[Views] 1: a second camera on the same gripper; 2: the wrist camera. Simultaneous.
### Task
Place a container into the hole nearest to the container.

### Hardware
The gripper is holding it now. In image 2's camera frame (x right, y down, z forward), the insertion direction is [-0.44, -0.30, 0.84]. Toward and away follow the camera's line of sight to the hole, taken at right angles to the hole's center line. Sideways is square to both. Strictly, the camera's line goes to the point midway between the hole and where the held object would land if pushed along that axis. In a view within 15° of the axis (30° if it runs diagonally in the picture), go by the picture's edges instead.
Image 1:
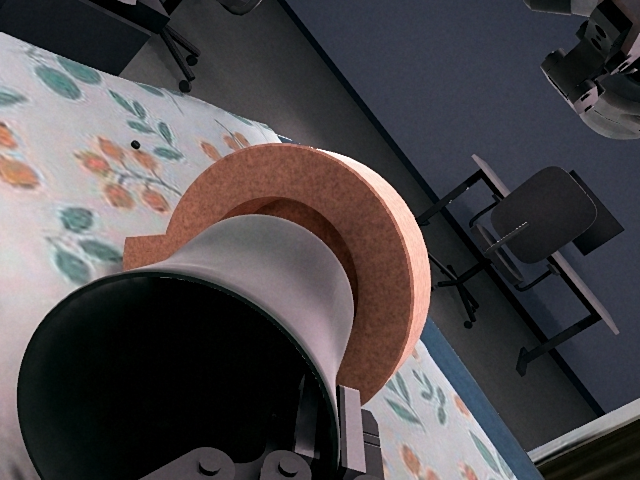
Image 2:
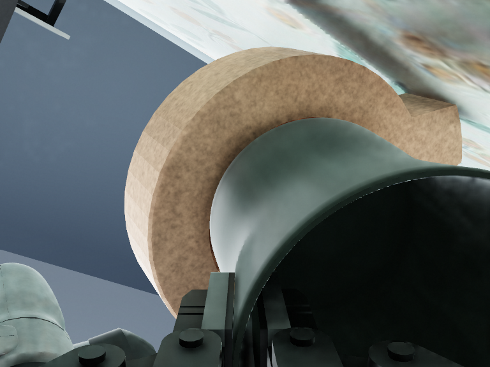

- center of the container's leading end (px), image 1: (261, 304)
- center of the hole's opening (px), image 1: (272, 287)
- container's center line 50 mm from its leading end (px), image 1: (225, 355)
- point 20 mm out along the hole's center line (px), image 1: (250, 294)
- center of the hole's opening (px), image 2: (301, 216)
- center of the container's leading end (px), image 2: (312, 219)
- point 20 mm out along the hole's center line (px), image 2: (328, 234)
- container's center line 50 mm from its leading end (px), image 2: (356, 273)
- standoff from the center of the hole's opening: 13.9 mm
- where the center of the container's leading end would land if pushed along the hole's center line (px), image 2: (294, 207)
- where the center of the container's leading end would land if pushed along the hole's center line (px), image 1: (276, 299)

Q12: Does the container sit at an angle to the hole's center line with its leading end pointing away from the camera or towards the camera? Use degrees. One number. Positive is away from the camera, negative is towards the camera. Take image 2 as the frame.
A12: 16

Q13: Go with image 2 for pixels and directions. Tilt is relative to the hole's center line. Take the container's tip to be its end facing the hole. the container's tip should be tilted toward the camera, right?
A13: yes

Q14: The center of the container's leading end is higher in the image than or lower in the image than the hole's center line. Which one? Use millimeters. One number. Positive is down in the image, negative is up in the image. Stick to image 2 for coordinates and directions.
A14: -1.2

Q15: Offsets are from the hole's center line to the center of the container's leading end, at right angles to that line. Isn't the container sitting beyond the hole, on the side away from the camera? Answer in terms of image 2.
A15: No

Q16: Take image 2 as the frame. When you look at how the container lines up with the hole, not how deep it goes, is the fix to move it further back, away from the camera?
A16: Yes

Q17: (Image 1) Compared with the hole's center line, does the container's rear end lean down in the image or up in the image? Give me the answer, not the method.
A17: down

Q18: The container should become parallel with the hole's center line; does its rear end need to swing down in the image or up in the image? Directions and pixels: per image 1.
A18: up
